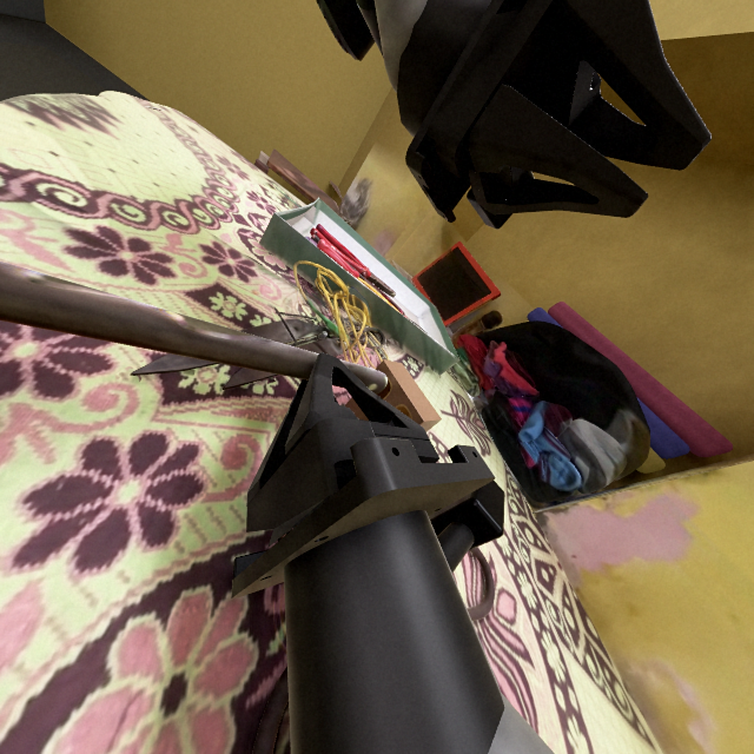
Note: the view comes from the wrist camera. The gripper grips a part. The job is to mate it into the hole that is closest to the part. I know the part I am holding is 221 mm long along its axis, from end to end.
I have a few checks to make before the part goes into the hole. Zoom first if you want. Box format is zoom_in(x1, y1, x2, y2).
zoom_in(320, 320, 440, 440)
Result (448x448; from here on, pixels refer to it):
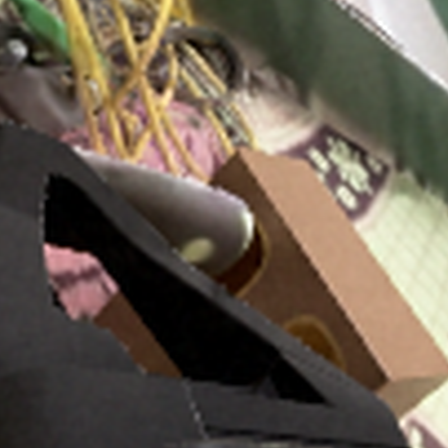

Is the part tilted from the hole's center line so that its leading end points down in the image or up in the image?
down

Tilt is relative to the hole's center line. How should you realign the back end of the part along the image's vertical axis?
Tilt it down
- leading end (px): (225, 237)
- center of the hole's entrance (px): (228, 255)
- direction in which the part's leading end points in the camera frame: [0.71, 0.19, 0.68]
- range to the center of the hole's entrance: 19.2 cm
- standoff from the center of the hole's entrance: 2.1 mm
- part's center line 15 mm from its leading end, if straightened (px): (178, 232)
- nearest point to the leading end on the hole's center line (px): (222, 254)
